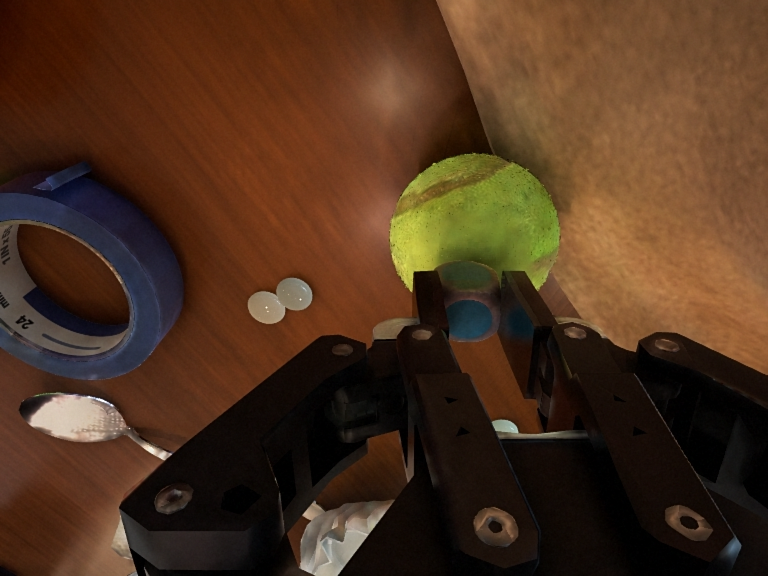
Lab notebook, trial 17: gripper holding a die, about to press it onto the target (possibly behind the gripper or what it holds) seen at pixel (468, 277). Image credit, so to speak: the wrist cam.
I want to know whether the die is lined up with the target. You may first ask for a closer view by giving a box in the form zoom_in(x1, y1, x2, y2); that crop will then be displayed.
zoom_in(390, 230, 510, 350)
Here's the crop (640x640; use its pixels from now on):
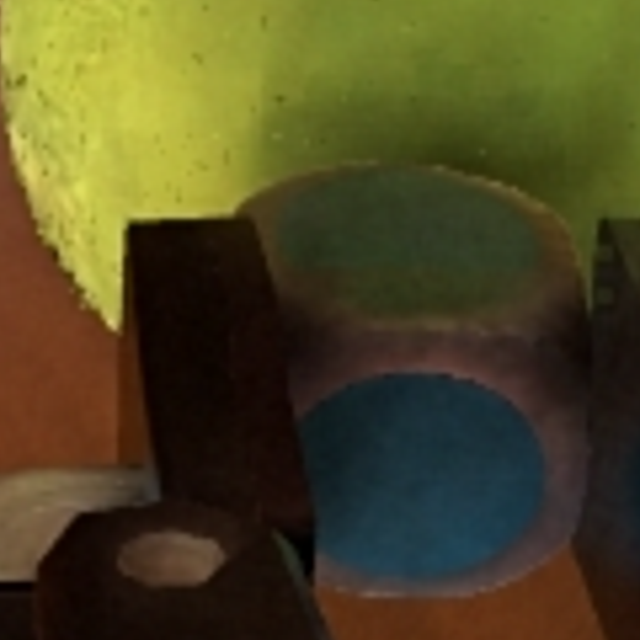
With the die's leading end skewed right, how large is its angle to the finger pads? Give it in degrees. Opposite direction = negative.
1
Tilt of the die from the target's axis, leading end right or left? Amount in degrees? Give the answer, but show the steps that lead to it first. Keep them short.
Leading end at (381, 287)
10 mm back along its center line: (402, 371)
If it were straight, that would be at (369, 375)
The difference has a component of 31.9 px right
At about 17.11 px/mm, that's 31.9 / 17.11 = 1.9 mm
Its tail end leans asin(1.9 / 10) = 11° that way, so its leading end points left
So: Left, 11 degrees
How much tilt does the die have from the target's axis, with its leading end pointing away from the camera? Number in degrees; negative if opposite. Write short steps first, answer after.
Leading end at (381, 287)
10 mm back along its center line: (402, 371)
If it were straight, that would be at (369, 375)
The difference has a component of 6.5 px closer to the camera
At about 14.17 px/mm, that's 6.5 / 14.17 = 0.5 mm
Its tail end leans asin(0.5 / 10) = 3° that way, so its leading end points farther from the camera
So: 3
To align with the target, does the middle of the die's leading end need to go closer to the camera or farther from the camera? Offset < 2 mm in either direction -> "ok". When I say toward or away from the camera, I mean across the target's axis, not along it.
ok
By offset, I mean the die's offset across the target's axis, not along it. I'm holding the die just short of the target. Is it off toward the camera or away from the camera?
It's off toward the camera.
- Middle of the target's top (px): (417, 253)
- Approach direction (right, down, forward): [0.18, -0.53, 0.83]
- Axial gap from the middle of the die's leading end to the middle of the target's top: 6.5 mm
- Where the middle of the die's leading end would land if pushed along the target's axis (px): (387, 234)
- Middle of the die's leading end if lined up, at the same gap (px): (411, 307)
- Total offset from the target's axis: 2.3 mm
